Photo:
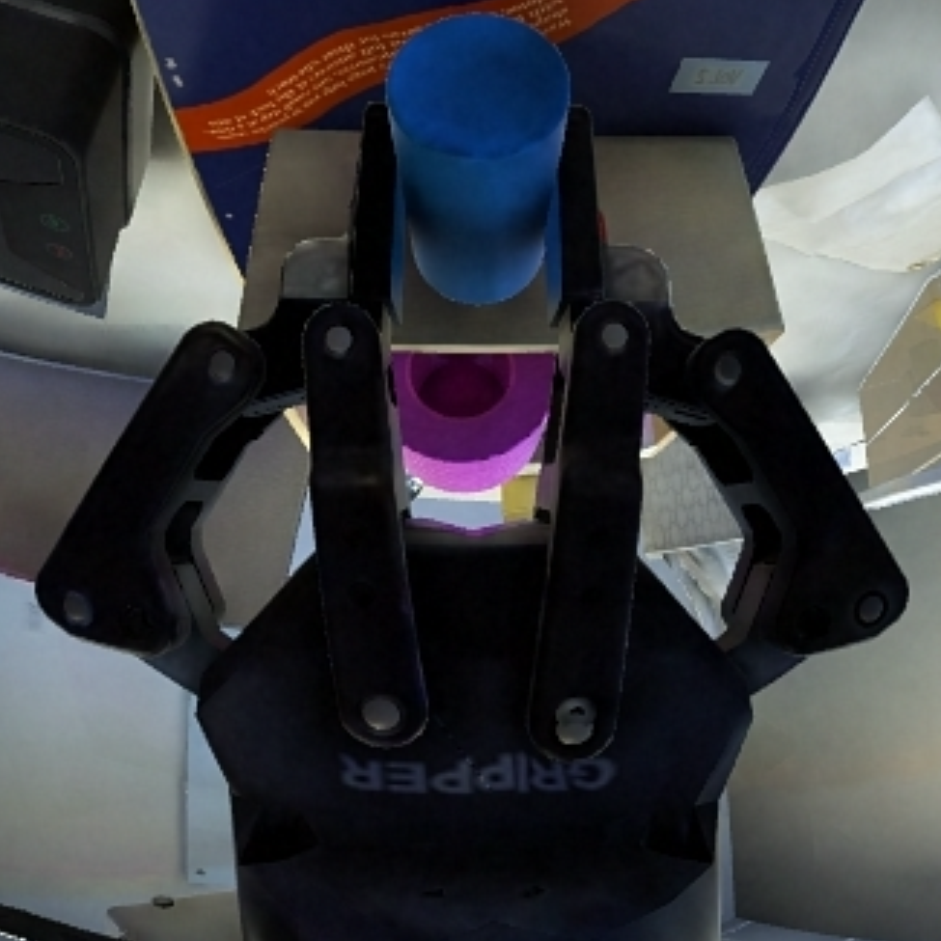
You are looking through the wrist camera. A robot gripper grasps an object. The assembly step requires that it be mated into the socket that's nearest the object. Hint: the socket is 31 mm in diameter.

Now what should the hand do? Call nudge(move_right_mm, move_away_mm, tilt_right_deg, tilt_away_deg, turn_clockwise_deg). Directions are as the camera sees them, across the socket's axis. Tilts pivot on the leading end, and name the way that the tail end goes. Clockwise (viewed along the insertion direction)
nudge(-5.3, -4.8, 1, 3, 0)

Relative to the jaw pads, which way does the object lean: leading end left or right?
right
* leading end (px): [478, 244]
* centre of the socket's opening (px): [460, 370]
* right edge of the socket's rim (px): [511, 369]
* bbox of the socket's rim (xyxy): [409, 325, 510, 417]
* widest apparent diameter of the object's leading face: 131 px
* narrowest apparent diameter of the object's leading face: 117 px
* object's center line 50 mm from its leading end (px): [477, 115]
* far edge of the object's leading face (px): [477, 188]
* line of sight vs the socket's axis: 19 degrees
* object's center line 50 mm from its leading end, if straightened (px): [480, 102]
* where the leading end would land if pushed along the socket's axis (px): [477, 356]
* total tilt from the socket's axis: 3 degrees
